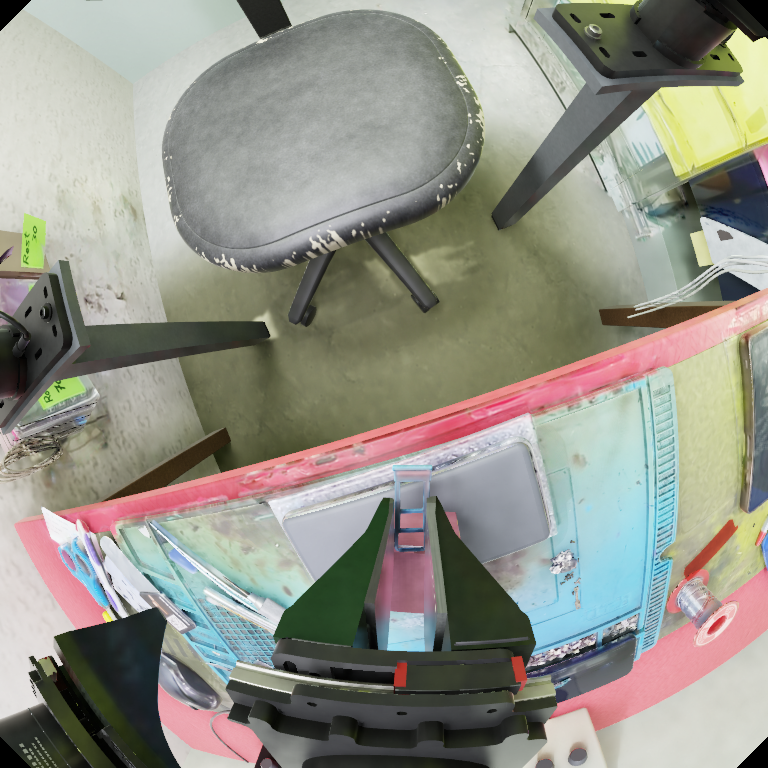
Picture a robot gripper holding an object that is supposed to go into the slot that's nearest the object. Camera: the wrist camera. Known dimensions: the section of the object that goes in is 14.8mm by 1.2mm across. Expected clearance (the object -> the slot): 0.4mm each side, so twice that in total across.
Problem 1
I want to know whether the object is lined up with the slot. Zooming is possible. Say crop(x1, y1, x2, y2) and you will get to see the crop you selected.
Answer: crop(340, 390, 520, 570)
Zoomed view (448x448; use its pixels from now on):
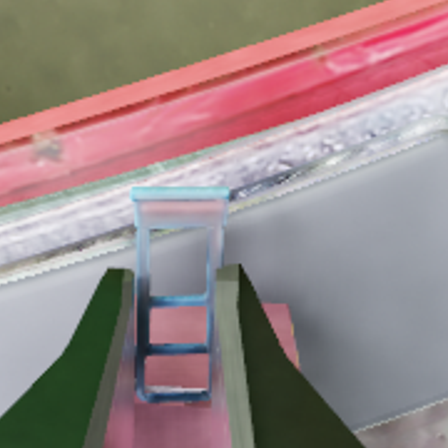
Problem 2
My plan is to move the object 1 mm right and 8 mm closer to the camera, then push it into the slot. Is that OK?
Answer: Not yet. That move goes the wrong way. Swing the object's back end 3.8 deg right and 2.8 deg closer to the camera, pivoting on its leading end. Twist it 2.4 deg clockwise, as seen from its back end. Move the object 1 mm right and 8 mm farther from the camera. Then slide it straight in.
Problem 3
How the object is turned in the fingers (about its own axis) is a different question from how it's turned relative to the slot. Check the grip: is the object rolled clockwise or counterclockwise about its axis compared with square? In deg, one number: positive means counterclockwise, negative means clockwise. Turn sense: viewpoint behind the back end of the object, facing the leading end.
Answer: 1.9
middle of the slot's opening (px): [183, 391]
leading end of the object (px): [175, 401]
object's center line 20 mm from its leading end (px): [177, 306]
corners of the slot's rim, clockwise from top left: [142, 385], [224, 390], [224, 396], [142, 391]
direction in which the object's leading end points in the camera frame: [0.01, 0.99, 0.11]
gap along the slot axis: 3 mm
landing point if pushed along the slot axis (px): [174, 413]
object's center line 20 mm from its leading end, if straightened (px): [185, 309]
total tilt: 4.7 deg
